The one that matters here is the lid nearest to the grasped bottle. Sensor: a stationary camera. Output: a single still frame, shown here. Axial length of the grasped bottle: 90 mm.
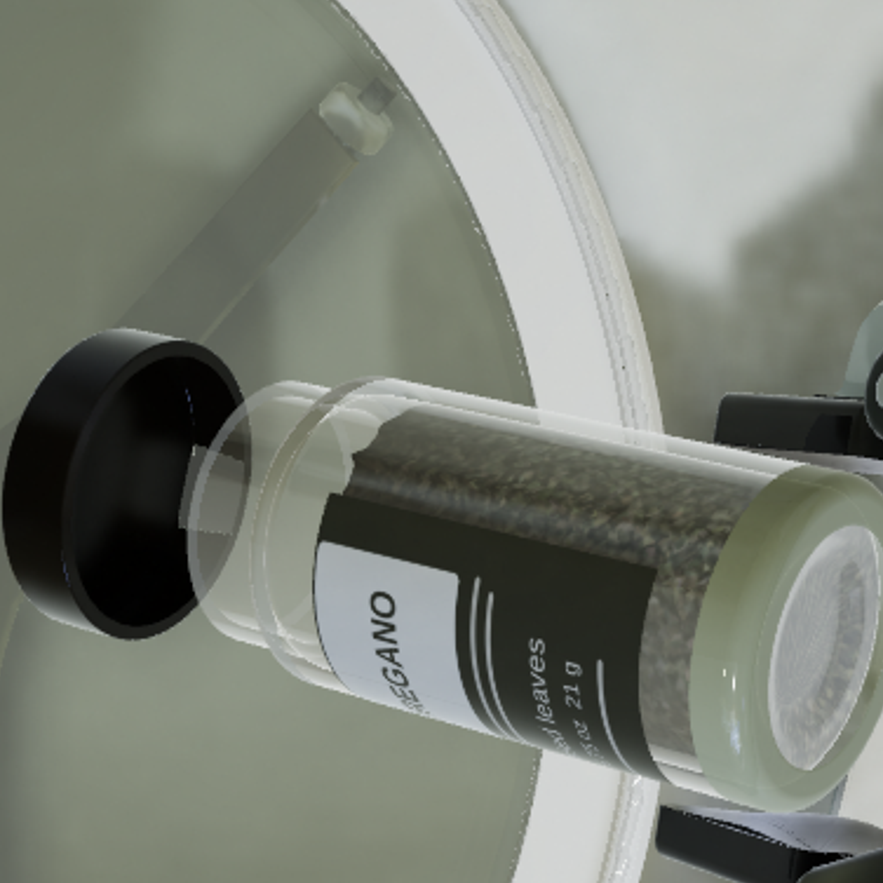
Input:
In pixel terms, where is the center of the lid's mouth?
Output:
[160, 491]
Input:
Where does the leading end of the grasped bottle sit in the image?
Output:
[273, 512]
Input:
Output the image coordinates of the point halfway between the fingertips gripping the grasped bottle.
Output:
[746, 628]
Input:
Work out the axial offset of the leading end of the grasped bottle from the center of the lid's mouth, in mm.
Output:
22 mm
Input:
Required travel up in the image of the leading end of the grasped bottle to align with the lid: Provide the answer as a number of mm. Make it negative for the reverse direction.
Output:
-1
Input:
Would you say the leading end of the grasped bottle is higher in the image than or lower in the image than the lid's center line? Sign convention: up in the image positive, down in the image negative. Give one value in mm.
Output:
1
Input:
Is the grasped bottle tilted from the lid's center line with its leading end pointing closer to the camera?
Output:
No
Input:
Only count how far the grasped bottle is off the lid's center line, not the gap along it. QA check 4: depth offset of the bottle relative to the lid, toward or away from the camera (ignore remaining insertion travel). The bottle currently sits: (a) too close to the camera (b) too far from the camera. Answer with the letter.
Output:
a
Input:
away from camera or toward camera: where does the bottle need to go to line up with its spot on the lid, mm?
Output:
away from camera, 3 mm
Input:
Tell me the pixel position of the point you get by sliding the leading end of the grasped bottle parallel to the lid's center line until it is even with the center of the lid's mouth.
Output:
[151, 481]
